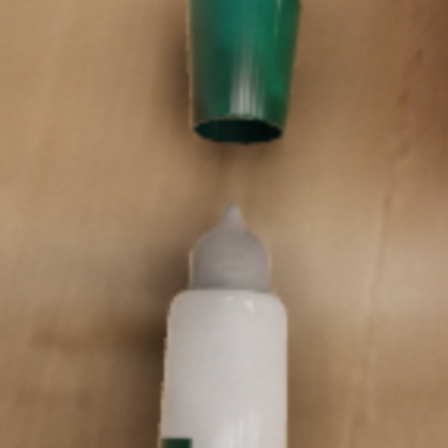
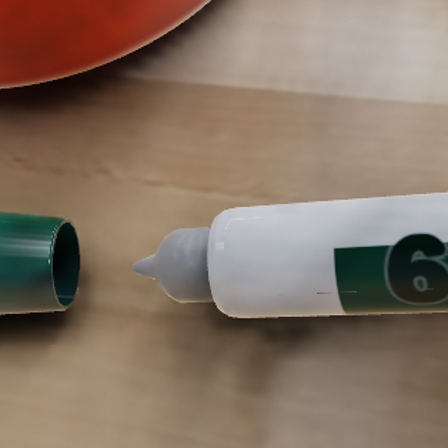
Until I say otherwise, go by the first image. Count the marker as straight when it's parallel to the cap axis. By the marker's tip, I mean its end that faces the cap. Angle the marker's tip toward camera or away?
toward
